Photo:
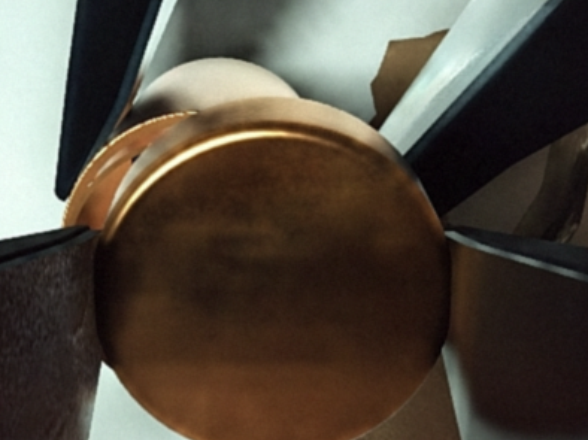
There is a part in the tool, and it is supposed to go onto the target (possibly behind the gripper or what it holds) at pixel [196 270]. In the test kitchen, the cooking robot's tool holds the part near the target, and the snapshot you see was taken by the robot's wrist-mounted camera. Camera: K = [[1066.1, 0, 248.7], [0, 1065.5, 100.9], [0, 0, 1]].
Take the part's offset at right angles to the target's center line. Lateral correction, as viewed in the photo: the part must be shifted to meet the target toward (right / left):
Left

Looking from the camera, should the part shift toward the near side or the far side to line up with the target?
Far side

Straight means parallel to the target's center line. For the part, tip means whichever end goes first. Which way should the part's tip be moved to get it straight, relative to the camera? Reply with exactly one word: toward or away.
away

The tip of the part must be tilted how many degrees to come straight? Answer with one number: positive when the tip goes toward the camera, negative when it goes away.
-4.9°

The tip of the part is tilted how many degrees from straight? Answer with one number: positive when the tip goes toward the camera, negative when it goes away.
+4.9°
